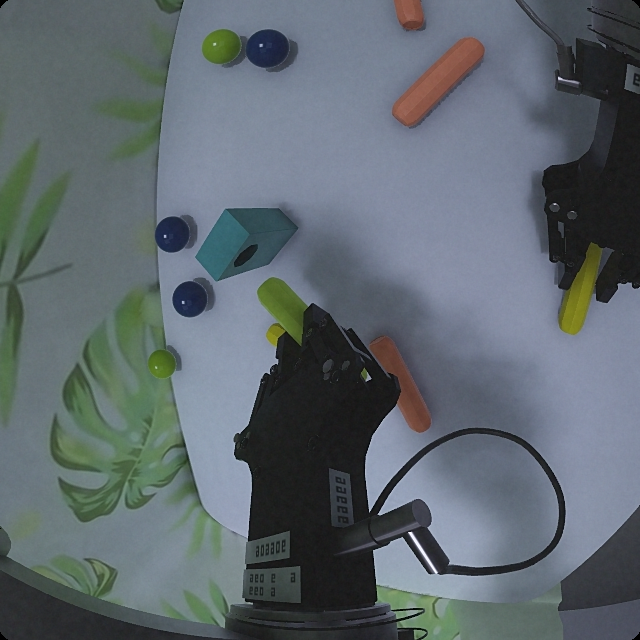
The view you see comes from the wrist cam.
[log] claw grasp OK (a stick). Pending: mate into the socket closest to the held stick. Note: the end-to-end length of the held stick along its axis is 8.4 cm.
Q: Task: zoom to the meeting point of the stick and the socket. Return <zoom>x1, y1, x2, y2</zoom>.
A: <zoom>180, 210, 320, 350</zoom>
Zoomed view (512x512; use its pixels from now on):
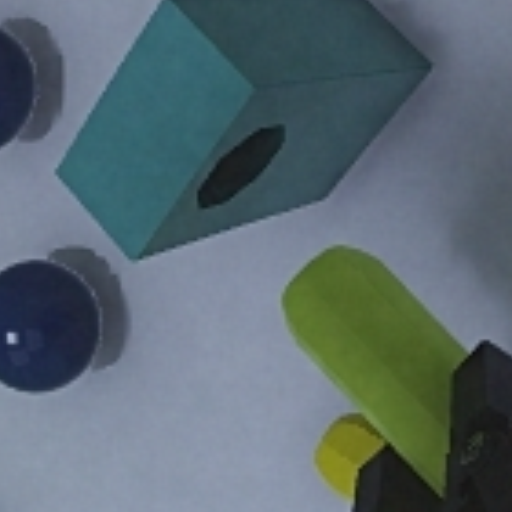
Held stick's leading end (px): (310, 273)
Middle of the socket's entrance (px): (241, 167)
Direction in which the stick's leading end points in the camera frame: [-0.69, -0.72, 0.02]
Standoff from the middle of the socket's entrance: 23.2 mm
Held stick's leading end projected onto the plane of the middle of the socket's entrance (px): (222, 177)
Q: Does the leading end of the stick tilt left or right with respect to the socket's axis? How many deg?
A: 1° left
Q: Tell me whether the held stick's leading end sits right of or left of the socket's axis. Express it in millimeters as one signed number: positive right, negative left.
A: -3.6
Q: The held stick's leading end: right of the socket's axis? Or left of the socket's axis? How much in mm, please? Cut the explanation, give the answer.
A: 3.6 mm left
